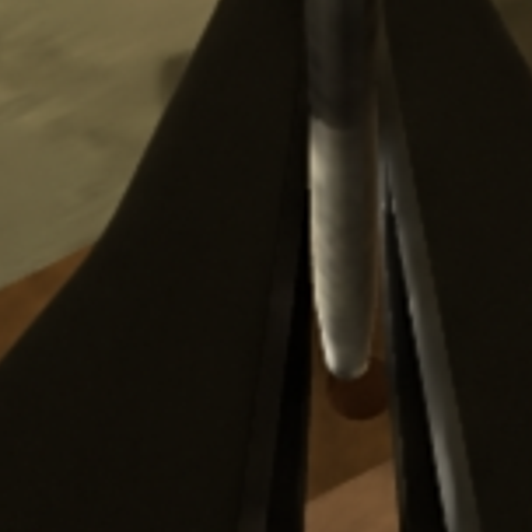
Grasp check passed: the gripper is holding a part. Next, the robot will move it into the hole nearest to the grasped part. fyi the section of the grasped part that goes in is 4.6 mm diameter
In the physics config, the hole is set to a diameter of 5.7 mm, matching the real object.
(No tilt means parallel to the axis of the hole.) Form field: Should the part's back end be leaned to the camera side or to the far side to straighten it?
The back end should be leaned 11° to the far side.
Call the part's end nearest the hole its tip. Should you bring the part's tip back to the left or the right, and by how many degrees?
The right, 6°
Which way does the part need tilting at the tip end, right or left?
Right
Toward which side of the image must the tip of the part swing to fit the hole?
Right
